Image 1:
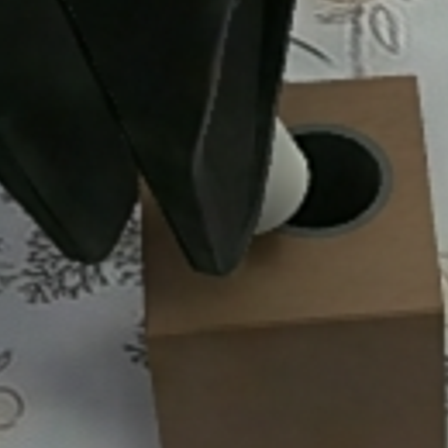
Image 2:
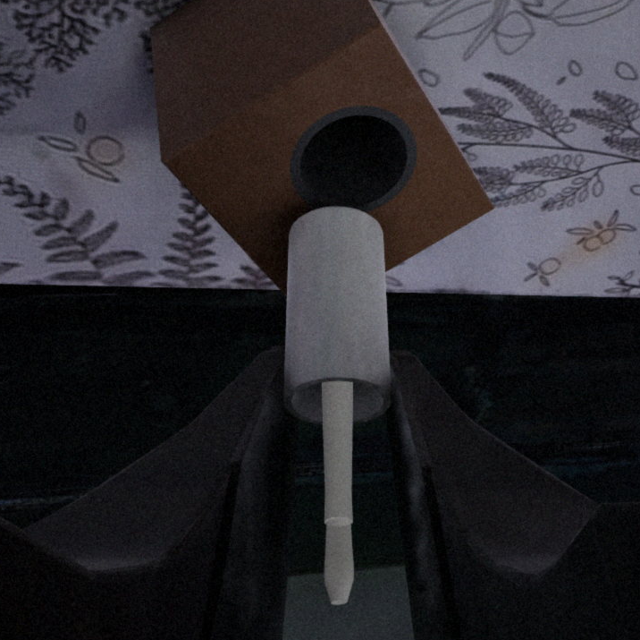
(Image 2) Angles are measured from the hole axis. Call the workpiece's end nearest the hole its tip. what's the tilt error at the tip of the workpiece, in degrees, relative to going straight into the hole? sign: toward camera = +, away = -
+12°
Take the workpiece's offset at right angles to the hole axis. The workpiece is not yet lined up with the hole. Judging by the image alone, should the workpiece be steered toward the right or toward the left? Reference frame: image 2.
Toward the right
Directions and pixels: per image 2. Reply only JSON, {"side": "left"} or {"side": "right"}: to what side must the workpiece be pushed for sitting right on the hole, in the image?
{"side": "right"}
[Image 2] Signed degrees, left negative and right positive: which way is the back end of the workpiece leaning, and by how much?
-14°
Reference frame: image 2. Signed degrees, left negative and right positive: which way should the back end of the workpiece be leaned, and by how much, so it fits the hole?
+14°
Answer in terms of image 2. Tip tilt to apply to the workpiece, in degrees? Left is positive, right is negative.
+14°
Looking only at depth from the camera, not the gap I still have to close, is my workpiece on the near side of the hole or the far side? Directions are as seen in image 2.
It's on the far side.
